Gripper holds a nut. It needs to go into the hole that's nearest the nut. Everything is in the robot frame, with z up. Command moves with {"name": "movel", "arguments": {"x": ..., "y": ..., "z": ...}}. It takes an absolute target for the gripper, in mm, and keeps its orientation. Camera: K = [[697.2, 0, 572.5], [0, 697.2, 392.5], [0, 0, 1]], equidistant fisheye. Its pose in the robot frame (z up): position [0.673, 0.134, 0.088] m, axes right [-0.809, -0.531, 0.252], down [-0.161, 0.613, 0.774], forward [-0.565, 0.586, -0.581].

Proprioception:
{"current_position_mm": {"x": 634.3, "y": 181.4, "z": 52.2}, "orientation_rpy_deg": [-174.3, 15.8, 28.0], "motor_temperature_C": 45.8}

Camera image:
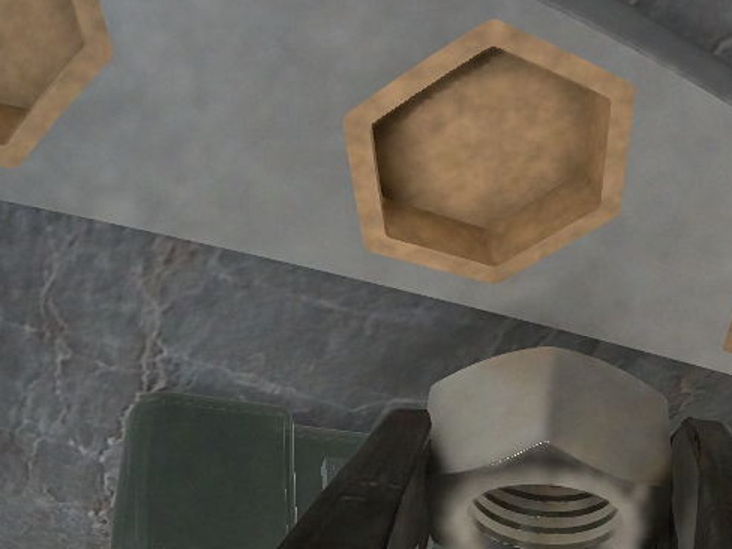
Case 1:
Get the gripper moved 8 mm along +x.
{"name": "movel", "arguments": {"x": 642.3, "y": 181.4, "z": 52.2}}
